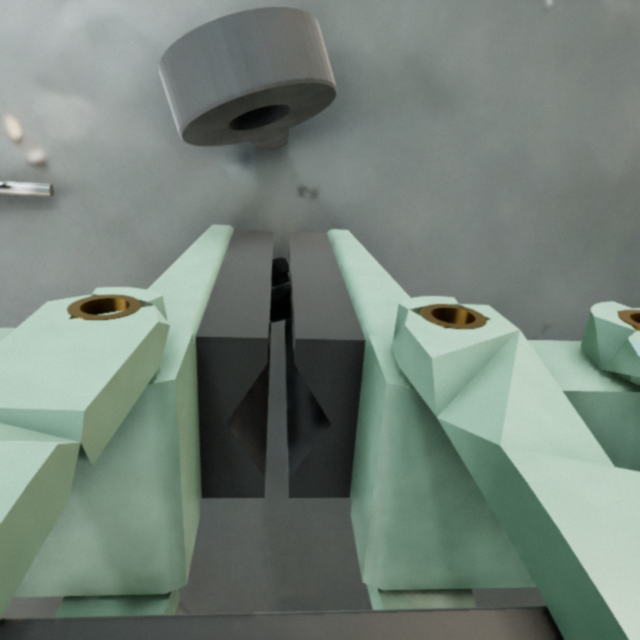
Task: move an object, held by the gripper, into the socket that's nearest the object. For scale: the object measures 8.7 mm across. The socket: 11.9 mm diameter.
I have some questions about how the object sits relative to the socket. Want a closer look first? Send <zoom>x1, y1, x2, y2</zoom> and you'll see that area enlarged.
<zoom>20, 80, 330, 390</zoom>
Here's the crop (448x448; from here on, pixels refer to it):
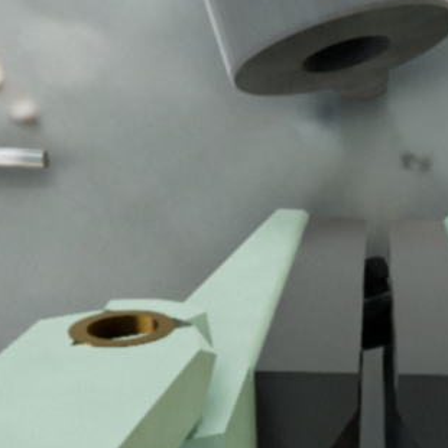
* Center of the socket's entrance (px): (346, 54)
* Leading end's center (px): (364, 259)
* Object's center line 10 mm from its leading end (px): (387, 331)
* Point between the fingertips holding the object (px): (374, 299)
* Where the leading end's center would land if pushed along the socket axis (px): (306, 70)
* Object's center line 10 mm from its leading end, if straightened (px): (386, 331)

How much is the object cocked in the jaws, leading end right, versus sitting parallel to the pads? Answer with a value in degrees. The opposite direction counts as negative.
-19.1

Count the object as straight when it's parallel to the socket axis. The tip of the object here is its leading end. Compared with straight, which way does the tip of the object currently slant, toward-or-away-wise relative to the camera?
Away from the camera

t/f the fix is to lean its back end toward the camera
false

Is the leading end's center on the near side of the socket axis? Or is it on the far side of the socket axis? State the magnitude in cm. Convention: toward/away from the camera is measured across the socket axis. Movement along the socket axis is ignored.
Far side, 0.17 cm

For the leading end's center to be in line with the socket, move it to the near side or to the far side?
Near side
